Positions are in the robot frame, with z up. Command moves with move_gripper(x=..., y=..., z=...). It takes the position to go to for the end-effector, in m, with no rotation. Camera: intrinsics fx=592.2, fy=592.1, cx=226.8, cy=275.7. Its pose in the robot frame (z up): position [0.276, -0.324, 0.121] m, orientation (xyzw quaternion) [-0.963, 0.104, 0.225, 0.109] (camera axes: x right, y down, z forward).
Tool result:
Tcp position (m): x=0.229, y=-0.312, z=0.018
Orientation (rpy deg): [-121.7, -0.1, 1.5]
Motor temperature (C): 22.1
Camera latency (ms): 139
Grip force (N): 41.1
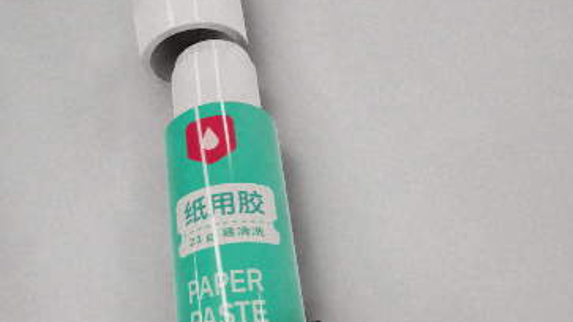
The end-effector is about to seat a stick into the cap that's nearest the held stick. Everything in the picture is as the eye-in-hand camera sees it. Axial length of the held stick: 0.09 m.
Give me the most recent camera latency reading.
139 ms

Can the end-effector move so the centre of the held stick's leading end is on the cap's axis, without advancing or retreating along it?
move_gripper(x=0.226, y=-0.312, z=0.020)
